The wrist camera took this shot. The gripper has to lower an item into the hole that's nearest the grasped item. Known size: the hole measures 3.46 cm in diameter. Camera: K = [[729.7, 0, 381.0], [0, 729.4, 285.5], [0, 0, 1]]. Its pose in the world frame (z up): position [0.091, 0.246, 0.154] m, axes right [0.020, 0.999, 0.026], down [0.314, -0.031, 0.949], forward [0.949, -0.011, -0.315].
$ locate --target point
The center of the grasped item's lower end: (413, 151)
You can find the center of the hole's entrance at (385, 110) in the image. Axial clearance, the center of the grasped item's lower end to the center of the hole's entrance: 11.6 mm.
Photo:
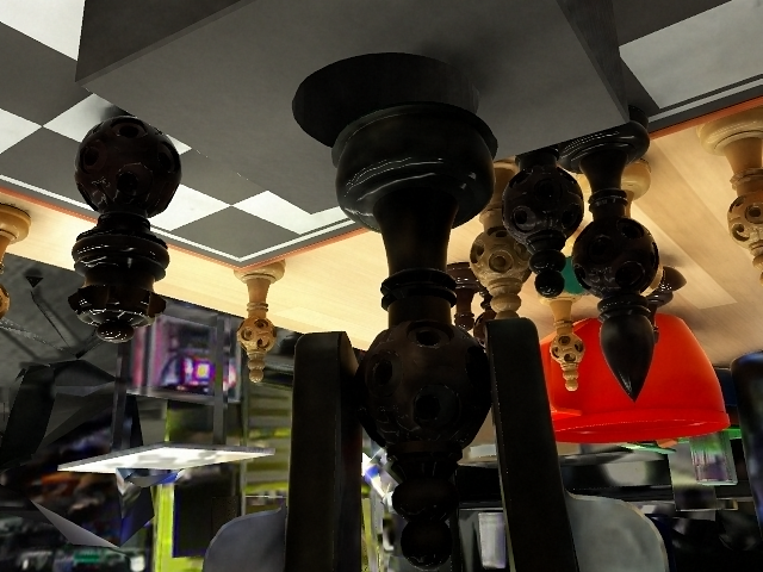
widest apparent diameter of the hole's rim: 188 px
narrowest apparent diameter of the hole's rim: 103 px
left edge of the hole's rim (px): (292, 114)
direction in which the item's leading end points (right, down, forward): [-0.02, -0.92, 0.40]
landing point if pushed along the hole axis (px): (411, 94)
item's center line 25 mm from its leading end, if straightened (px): (420, 286)
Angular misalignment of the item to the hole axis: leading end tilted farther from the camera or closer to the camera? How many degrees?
5.3° farther
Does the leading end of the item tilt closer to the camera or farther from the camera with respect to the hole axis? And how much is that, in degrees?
5.3° farther
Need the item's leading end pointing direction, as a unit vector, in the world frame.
[0.09, 0.00, -1.00]
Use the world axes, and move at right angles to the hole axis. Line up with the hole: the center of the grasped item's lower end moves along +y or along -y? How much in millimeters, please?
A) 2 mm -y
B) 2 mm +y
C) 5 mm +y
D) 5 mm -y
D
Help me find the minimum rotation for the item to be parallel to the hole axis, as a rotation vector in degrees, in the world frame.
[0, 5, 0]
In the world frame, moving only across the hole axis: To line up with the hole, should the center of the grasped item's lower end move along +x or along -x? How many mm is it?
5 mm +x
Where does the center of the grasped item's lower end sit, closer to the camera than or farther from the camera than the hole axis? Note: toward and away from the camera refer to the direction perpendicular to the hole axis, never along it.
closer
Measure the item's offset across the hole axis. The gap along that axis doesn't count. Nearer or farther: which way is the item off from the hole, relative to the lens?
Nearer
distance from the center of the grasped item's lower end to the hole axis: 7 mm
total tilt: 5.3°
